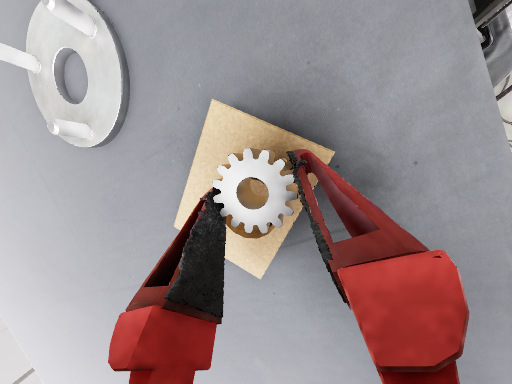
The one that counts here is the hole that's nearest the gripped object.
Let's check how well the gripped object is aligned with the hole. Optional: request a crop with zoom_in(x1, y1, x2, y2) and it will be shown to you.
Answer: zoom_in(170, 80, 380, 290)
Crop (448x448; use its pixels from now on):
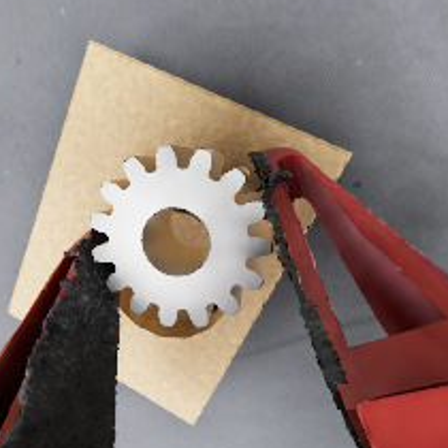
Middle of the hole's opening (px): [167, 276]
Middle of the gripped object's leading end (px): [196, 222]
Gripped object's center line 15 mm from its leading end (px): [185, 233]
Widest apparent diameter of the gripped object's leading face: 142 px
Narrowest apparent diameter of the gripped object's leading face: 137 px
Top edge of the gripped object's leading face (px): [196, 148]
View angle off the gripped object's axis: 15 degrees
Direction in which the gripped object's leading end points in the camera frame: [0.22, -0.23, 0.95]
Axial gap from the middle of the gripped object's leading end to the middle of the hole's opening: 8 mm
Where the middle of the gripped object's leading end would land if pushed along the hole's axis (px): [201, 219]
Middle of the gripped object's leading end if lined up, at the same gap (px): [159, 284]
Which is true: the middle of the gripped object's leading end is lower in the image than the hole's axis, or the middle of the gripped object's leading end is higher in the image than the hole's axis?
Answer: Higher
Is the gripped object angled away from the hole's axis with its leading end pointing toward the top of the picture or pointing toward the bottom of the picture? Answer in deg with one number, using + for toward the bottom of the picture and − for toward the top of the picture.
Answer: -2
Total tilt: 3 degrees
